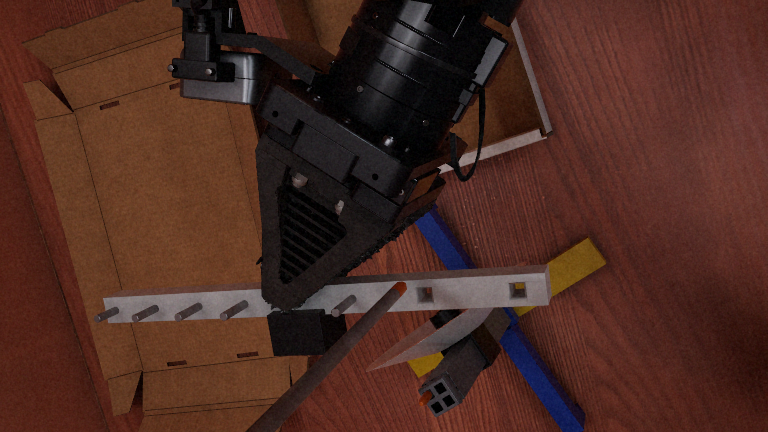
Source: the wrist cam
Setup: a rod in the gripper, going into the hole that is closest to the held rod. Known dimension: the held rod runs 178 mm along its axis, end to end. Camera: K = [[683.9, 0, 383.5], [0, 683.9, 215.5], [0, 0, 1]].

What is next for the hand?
Move the rod 0.51 cm right and 0.82 cm toward the bottom of the picture. Then slide it straight in.

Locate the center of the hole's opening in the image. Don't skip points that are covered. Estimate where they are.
[424, 295]

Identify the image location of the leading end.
[403, 284]

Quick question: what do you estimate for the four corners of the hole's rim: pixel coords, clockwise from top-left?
[416, 288], [430, 287], [432, 301], [418, 302]

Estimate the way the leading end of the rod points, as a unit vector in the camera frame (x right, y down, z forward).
[0.30, -0.19, 0.93]

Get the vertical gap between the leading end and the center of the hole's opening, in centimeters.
1.46

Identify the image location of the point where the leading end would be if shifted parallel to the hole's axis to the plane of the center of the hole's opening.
[413, 276]

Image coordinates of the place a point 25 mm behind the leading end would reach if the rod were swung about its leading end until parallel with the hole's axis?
[384, 301]
